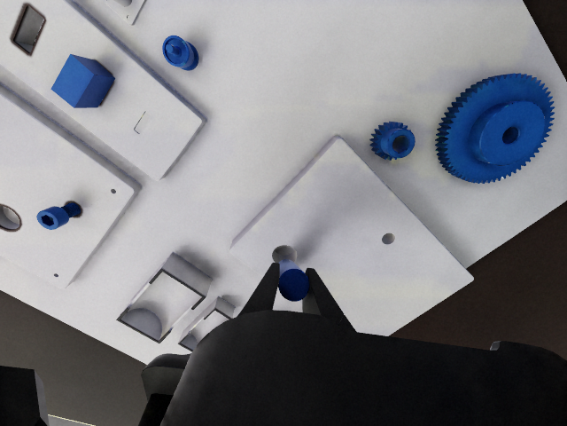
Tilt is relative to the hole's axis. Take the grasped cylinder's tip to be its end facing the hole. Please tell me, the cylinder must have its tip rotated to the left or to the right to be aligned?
To the right.
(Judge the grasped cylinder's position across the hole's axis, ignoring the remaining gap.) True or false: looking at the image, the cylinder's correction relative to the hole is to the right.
False
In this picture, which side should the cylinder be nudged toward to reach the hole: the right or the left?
It should be nudged toward the left.
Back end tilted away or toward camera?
toward
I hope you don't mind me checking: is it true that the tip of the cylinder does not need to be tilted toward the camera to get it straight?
No
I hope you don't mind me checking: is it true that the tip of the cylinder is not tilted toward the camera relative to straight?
Yes
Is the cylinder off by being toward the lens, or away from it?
Away from the lens, 6.4 mm.
